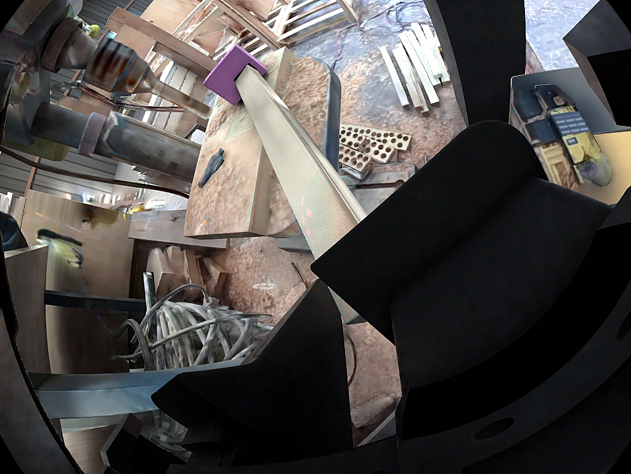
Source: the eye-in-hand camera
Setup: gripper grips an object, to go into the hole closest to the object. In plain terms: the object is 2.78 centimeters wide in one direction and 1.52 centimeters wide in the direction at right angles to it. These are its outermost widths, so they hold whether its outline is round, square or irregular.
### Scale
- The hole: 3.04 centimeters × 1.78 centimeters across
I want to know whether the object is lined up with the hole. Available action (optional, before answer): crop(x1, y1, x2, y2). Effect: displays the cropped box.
crop(200, 30, 300, 130)
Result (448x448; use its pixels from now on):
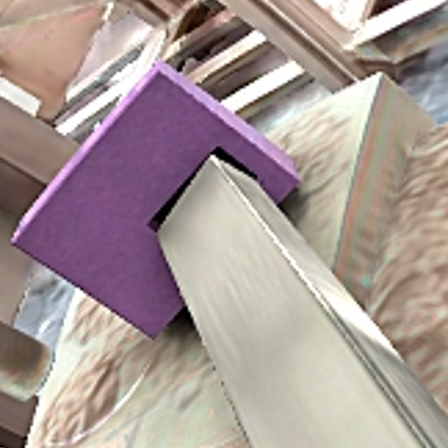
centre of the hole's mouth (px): [205, 203]
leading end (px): [204, 206]
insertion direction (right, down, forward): [-0.25, -0.76, 0.60]
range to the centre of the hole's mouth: 34.8 cm
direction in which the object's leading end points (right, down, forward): [-0.37, -0.74, 0.56]
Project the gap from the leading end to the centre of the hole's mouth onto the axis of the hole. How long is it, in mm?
Unclear from nearly end-on: probably 0 to 29 mm. A side view would settle it.
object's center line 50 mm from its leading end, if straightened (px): [210, 256]
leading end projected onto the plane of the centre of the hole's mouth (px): [203, 204]
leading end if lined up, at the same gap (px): [205, 205]
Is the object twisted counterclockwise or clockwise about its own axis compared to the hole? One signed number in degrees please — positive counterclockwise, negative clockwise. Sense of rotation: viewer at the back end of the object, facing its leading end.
+7
